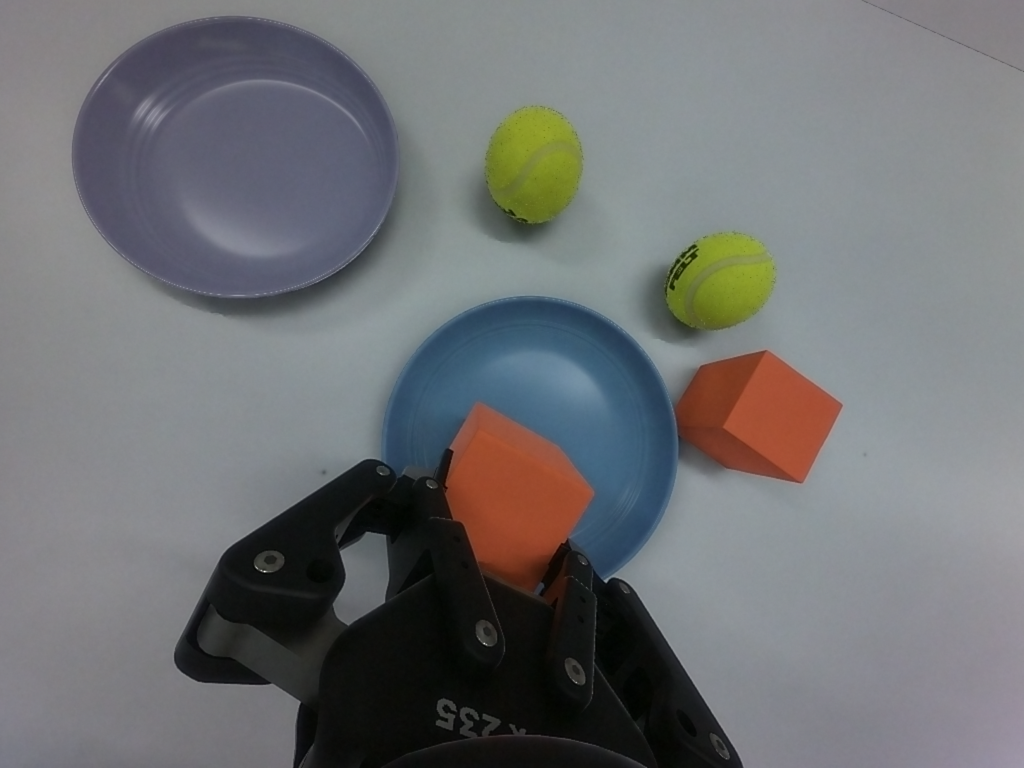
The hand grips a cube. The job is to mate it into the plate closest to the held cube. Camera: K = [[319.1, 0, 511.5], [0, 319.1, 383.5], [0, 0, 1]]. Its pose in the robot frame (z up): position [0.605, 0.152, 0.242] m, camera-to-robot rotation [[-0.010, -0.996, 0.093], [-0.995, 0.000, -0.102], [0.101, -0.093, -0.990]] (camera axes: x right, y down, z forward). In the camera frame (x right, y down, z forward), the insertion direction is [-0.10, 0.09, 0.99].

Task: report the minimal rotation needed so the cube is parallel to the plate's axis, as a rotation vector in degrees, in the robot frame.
[-1, 12, 0]
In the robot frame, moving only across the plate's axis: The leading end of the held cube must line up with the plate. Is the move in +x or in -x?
+x
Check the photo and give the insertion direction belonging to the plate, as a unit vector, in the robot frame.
[0.00, 0.00, -1.00]
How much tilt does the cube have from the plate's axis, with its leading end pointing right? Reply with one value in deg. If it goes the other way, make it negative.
-1
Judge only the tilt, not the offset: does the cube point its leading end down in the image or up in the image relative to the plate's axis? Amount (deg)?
12° up
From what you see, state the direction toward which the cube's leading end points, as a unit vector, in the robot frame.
[0.21, 0.02, -0.98]
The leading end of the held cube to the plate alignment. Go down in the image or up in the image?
up
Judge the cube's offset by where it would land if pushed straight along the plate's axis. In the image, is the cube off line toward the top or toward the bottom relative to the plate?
Toward the bottom
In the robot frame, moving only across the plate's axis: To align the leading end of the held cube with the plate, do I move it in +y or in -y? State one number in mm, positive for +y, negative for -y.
-29.3
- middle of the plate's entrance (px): (537, 441)
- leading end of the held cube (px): (493, 467)
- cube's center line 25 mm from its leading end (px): (496, 484)
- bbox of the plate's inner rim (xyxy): [385, 299, 674, 595]
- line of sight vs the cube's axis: 22°
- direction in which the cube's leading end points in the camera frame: [-0.12, -0.12, 0.99]
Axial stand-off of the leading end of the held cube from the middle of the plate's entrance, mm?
Unclear from nearly end-on: roughly 0 to 15 mm. A side view would settle it.
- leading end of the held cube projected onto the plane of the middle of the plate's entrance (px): (492, 464)
